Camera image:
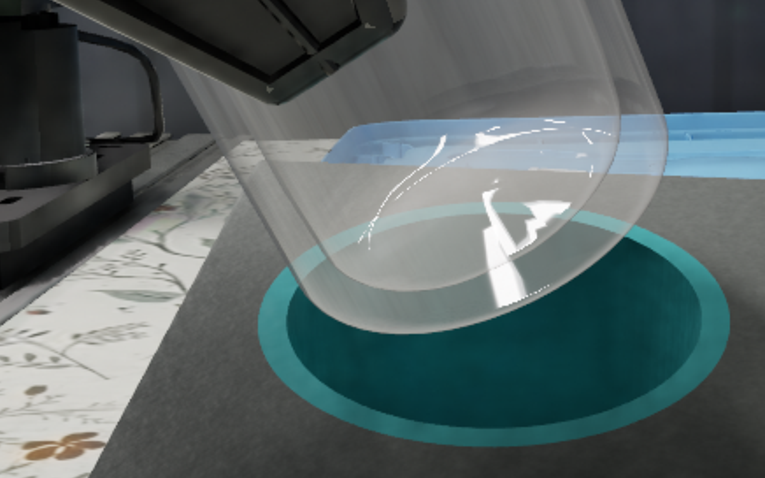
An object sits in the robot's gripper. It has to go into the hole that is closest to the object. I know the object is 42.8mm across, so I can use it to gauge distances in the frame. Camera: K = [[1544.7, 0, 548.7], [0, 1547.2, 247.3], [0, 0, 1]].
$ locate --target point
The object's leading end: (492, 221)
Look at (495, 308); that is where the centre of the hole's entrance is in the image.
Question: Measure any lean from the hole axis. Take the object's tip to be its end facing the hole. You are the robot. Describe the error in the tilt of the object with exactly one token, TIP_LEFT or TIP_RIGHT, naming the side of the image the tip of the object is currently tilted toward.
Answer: TIP_RIGHT
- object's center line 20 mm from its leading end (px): (418, 66)
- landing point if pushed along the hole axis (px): (493, 286)
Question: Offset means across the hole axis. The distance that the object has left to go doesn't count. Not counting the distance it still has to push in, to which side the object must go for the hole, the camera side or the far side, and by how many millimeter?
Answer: To the camera side, 4.7 mm.
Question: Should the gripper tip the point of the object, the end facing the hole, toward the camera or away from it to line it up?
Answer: Toward the camera
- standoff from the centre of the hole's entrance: 8.1 mm
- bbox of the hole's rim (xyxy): [287, 213, 701, 428]
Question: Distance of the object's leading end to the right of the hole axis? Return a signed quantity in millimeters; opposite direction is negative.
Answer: -0.2
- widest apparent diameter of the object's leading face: 371 px
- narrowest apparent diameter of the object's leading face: 183 px
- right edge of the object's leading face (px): (668, 160)
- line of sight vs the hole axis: 59°
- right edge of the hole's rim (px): (701, 306)
